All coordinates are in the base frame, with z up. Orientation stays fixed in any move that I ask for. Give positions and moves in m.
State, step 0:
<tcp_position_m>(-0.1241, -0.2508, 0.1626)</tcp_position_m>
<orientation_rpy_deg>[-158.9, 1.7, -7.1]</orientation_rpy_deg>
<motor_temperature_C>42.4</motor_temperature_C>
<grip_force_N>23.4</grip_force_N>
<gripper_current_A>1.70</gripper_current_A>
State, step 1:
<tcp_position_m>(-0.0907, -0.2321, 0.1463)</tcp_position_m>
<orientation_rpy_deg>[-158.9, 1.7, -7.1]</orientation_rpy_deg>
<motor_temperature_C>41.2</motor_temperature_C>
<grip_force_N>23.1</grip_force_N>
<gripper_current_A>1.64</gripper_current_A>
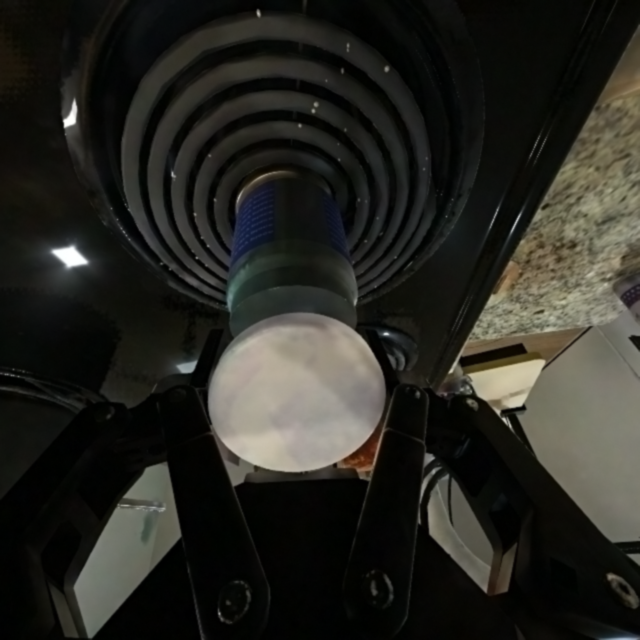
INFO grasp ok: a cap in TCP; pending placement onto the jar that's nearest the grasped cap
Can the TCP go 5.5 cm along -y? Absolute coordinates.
(-0.0907, -0.2871, 0.1463)

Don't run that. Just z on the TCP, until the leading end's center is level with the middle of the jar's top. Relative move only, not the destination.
(0.0000, 0.0000, -0.0298)
